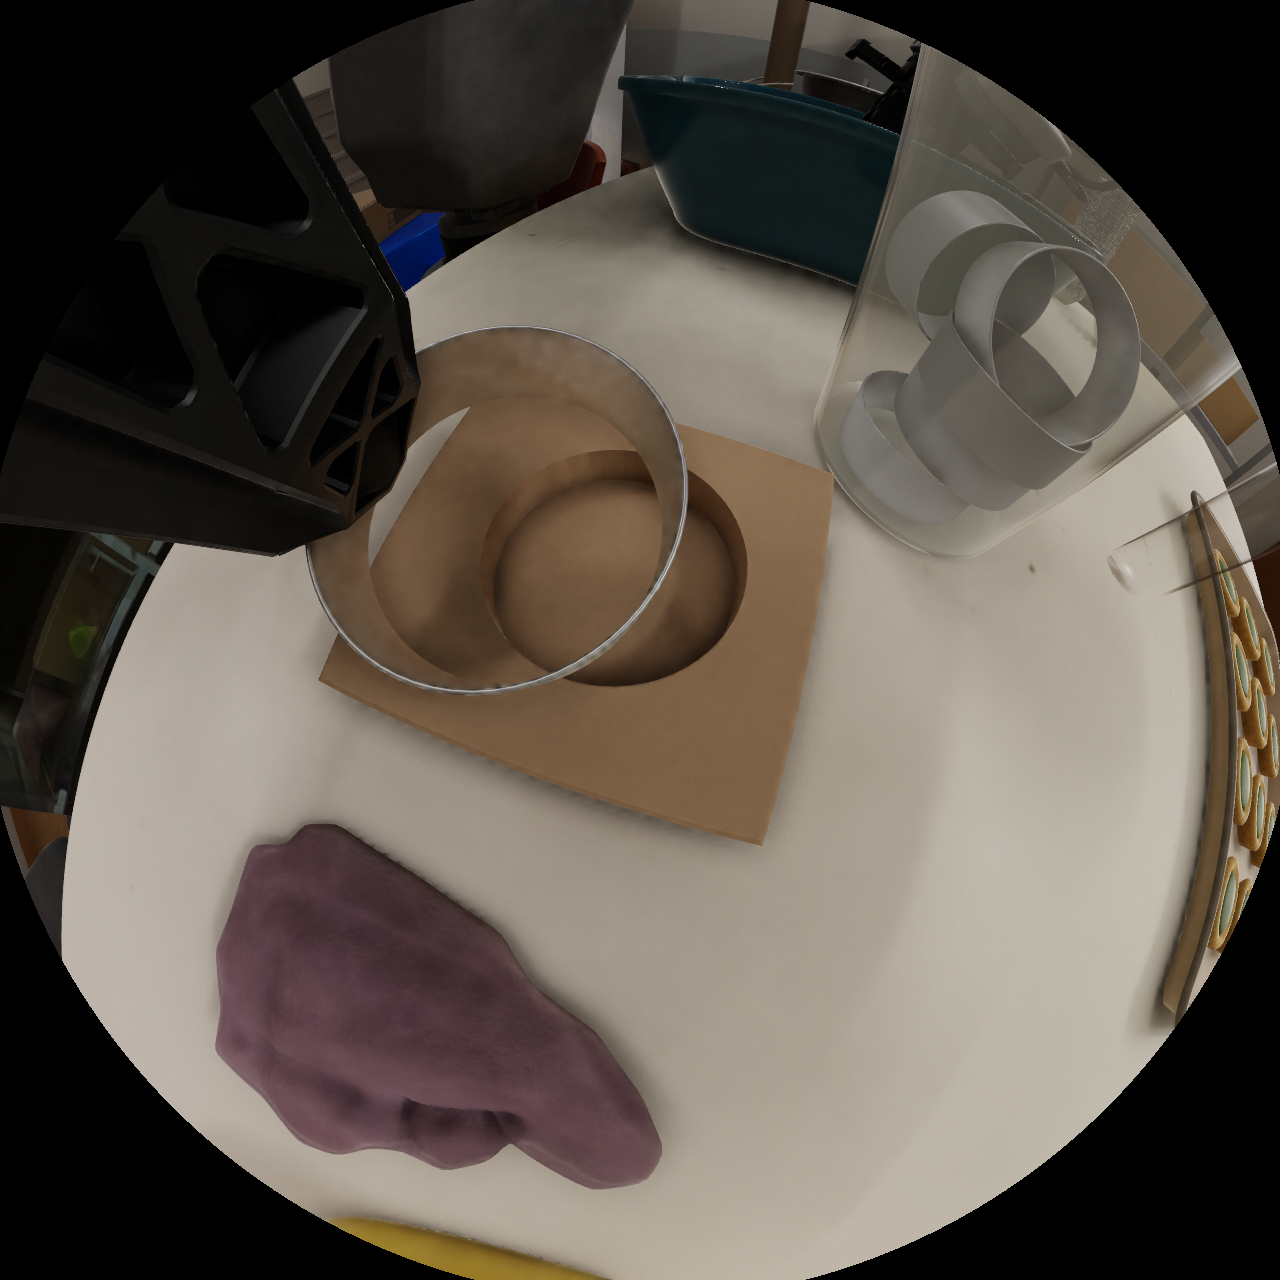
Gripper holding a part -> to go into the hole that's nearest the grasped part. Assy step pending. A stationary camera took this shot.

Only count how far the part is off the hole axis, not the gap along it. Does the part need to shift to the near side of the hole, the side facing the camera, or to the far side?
far
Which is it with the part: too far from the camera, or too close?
Too close to the camera, 1.5 mm.
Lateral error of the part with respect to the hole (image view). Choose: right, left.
Left
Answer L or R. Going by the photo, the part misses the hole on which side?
L
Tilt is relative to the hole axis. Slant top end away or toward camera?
away
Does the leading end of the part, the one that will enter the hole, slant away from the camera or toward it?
away
